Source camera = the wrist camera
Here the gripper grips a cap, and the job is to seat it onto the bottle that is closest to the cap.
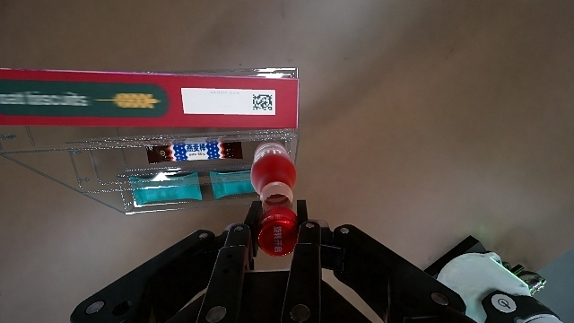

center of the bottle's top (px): [277, 206]
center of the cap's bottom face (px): [279, 223]
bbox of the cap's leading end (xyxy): [259, 205, 298, 241]
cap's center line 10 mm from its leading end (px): [278, 231]
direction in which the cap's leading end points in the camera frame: [0.00, -0.21, 0.98]
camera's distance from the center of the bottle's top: 17.1 cm
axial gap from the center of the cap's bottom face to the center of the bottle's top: 17.8 mm
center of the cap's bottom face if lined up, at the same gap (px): [279, 218]
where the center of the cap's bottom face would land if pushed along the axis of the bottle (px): [277, 211]

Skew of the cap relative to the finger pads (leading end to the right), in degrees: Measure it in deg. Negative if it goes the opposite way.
-1

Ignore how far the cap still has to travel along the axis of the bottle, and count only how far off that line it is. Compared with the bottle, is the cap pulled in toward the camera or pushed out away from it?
Pushed out

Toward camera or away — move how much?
4.1 mm toward the camera.

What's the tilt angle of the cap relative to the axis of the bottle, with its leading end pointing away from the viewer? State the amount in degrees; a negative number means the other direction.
3

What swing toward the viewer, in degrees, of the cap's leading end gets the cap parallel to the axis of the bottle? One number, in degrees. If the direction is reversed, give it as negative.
3

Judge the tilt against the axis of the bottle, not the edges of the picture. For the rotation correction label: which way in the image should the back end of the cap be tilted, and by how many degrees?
Right, 5°

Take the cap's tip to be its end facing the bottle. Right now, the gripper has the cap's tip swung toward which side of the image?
Right
